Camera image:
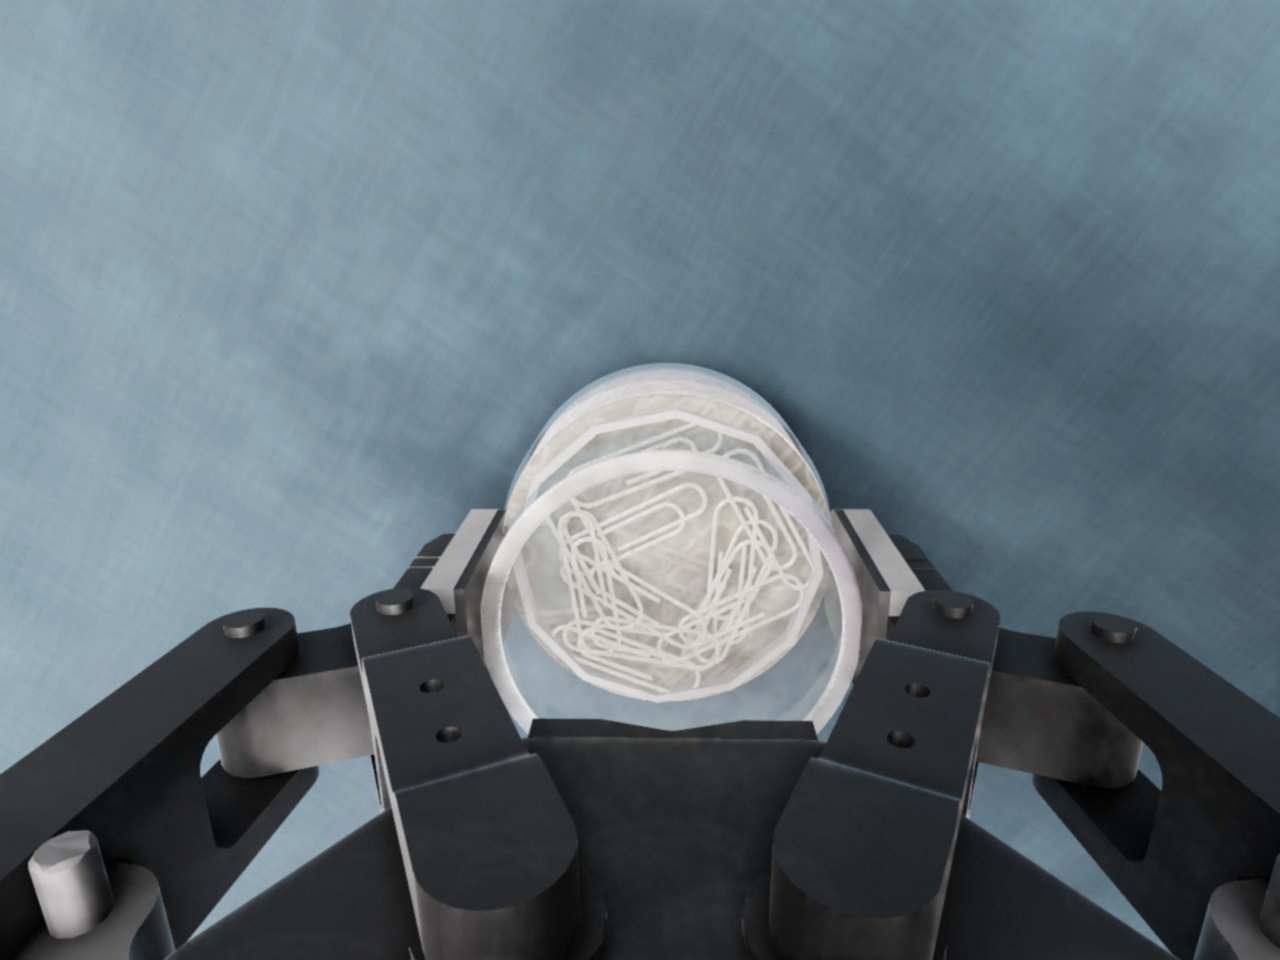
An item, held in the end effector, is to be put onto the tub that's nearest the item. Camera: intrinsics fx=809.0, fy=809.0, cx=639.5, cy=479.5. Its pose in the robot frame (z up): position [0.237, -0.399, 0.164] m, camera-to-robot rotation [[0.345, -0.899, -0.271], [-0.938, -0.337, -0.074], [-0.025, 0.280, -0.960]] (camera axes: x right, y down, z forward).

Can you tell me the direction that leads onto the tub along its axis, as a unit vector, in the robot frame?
[0.00, 0.00, -1.00]
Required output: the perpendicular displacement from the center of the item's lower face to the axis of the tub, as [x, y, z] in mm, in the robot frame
[5.6, 2.7, 0.0]
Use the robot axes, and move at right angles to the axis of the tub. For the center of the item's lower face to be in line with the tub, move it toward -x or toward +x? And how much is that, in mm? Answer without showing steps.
+x, 5.6 mm
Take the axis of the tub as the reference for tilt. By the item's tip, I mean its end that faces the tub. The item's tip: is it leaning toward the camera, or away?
toward
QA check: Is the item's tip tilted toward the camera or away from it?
The tip is tilted 2° toward the camera.
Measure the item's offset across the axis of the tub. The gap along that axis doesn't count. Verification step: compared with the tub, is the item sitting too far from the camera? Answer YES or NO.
YES
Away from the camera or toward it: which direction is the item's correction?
Toward the camera.
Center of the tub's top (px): (666, 564)
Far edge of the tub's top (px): (669, 702)
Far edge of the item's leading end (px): (672, 750)
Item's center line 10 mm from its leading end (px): (670, 629)
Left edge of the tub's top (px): (510, 567)
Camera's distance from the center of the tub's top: 14.2 cm
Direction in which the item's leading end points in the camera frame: [0.03, -0.31, 0.95]
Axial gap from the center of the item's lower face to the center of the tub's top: 2.0 mm
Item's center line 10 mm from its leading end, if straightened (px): (670, 628)
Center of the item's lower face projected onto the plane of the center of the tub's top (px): (669, 596)
